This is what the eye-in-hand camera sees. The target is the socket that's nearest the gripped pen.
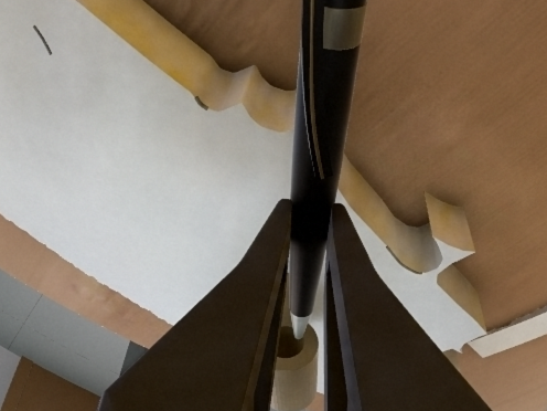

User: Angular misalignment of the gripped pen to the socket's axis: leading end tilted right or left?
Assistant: Left

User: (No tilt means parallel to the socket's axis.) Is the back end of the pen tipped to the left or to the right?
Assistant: right

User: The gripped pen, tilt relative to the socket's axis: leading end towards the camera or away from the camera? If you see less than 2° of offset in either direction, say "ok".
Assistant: ok

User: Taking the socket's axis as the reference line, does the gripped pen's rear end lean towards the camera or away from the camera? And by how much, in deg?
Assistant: Towards, 1°

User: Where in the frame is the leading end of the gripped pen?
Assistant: (298, 336)

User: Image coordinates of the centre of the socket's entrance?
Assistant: (285, 341)

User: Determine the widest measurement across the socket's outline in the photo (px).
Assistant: 38 px

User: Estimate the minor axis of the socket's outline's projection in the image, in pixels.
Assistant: 32 px

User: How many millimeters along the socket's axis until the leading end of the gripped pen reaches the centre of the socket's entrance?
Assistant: 0.4 mm

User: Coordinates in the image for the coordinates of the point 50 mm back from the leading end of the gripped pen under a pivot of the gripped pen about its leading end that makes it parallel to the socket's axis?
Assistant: (296, 247)

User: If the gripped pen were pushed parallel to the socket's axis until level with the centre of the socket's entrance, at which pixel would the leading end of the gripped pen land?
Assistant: (298, 337)
